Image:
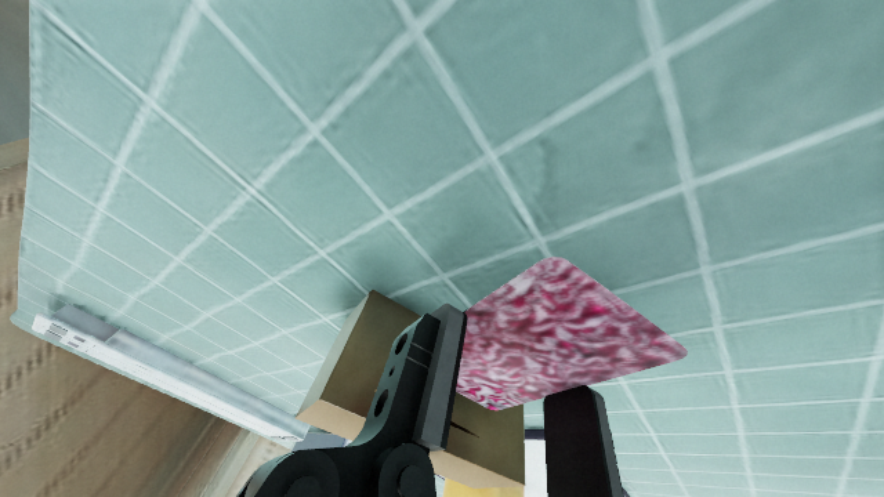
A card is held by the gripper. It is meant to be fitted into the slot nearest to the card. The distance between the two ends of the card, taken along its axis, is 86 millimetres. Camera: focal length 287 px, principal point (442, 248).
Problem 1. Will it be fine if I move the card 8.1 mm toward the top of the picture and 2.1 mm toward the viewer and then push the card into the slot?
Not yet. That move goes the wrong way. Shift the card 8.1 mm toward the bottom of the picture and 2.1 mm toward the viewer. Then guide it straight in.
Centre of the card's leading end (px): (445, 386)
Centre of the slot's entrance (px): (430, 413)
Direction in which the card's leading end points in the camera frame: [-0.56, 0.54, 0.63]
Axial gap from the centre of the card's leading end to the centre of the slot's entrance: 14.2 mm
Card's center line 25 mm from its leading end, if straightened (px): (480, 371)
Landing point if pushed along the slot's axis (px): (428, 393)
